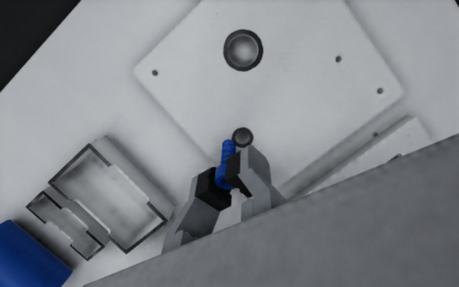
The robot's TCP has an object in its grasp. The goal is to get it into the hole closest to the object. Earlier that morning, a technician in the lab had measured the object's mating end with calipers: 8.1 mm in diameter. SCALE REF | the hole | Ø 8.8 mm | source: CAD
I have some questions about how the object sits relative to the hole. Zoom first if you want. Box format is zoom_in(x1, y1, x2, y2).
zoom_in(170, 90, 270, 190)
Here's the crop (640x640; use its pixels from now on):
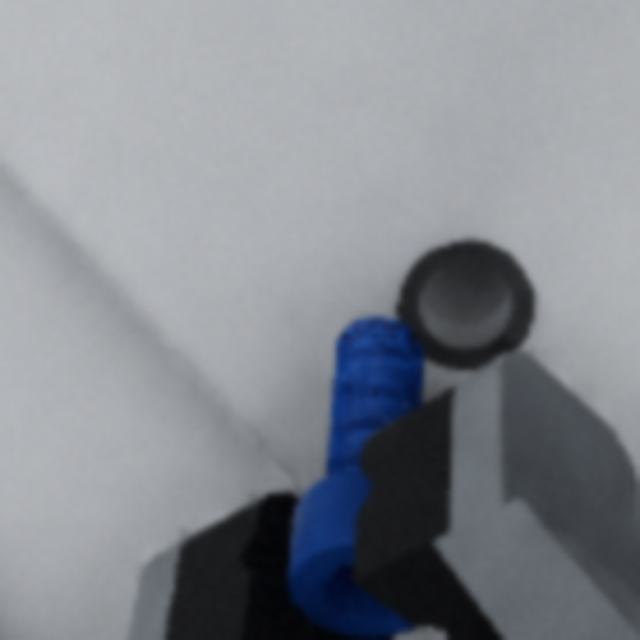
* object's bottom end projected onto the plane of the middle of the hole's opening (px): (381, 337)
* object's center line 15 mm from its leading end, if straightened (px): (373, 397)
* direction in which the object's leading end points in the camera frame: [0.04, -0.69, 0.72]
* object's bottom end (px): (380, 348)
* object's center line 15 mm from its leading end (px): (373, 468)

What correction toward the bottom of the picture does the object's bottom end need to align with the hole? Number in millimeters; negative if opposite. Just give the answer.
-3.1

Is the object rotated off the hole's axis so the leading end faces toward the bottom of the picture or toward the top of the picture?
up

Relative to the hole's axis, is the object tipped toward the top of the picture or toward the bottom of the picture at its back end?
down
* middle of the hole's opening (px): (465, 306)
